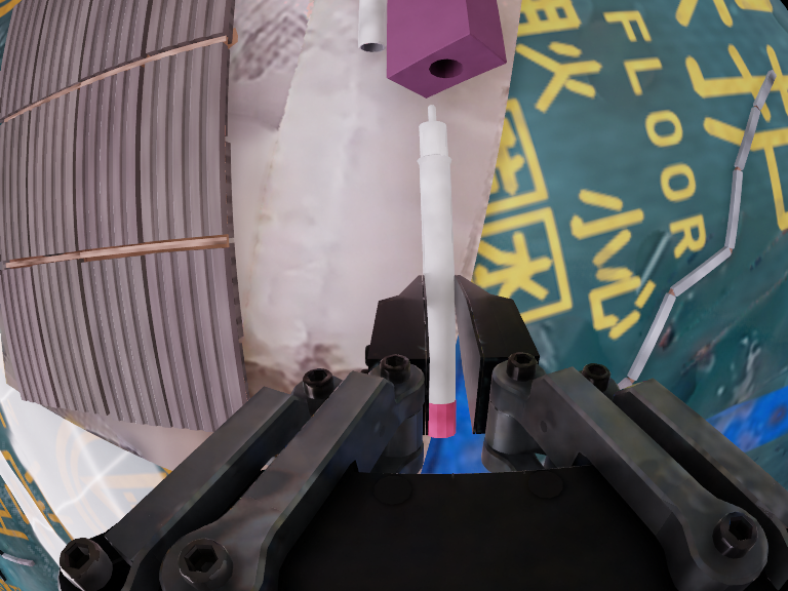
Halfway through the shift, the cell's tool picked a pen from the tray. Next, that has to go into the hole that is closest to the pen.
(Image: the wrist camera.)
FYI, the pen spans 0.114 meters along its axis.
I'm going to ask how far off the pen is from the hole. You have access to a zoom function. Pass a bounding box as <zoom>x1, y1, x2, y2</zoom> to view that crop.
<zoom>350, 40, 540, 230</zoom>
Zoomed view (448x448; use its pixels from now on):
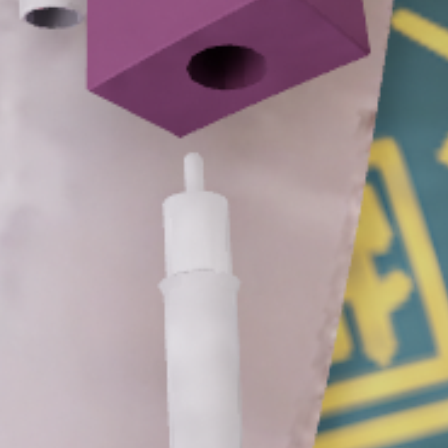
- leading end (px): [192, 153]
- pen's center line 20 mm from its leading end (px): [199, 276]
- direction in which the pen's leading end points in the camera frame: [-0.03, -1.00, -0.01]
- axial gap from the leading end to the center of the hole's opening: 15 mm
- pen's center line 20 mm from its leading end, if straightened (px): [196, 272]
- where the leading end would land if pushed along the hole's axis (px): [189, 72]
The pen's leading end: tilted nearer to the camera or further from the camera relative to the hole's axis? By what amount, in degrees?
4.8° nearer
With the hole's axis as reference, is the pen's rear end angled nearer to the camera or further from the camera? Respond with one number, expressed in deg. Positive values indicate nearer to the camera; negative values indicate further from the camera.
-4.8
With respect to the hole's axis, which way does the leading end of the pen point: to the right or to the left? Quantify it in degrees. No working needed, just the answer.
0.9° left
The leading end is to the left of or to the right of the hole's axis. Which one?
left
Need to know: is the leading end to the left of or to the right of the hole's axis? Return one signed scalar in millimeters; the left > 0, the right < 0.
6
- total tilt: 4.8°
